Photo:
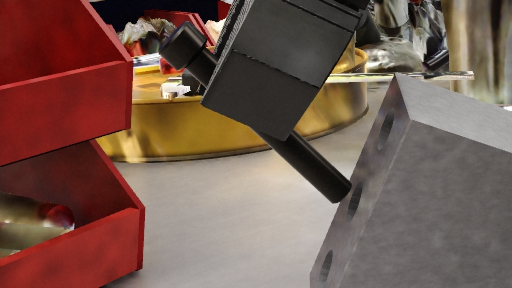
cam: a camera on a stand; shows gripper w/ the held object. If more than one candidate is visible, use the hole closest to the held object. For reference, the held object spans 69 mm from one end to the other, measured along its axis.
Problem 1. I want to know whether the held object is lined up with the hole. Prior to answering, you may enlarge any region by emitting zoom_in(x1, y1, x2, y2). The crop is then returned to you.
zoom_in(260, 120, 400, 260)
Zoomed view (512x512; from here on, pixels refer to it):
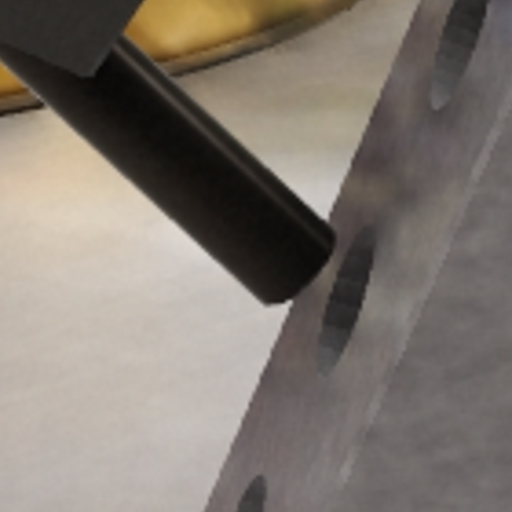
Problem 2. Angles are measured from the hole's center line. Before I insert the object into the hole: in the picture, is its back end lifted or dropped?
Lifted
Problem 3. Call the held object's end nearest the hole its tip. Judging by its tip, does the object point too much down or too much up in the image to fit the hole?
down
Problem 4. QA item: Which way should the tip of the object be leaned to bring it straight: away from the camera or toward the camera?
The tip should be leaned 10.6° toward the camera.
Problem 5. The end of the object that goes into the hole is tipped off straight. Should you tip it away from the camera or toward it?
toward
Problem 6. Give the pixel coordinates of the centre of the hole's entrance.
(345, 300)
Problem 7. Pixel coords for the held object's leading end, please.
(302, 270)
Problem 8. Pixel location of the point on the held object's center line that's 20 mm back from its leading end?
(129, 110)
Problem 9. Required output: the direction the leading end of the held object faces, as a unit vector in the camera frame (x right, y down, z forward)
[0.72, 0.66, 0.23]
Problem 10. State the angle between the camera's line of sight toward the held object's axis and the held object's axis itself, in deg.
69.9°
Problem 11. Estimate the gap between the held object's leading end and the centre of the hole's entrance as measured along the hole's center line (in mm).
3.5 mm
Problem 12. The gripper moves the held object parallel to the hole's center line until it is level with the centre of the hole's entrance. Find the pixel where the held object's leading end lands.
(342, 283)
